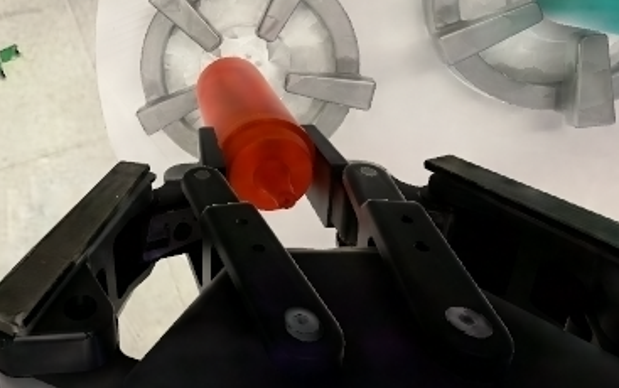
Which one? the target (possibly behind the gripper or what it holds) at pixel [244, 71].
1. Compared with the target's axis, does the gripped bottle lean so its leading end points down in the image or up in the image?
up
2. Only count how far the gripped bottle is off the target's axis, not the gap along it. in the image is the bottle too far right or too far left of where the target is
too far left
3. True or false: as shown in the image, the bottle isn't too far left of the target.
False
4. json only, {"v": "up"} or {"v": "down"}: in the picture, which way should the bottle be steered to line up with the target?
{"v": "up"}
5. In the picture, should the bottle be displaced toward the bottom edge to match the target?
No
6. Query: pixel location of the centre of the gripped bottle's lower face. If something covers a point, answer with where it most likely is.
(229, 88)
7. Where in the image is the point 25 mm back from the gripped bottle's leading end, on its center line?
(237, 103)
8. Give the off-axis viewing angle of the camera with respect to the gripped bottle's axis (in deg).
18
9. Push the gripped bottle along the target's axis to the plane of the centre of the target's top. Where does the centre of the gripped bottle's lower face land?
(231, 76)
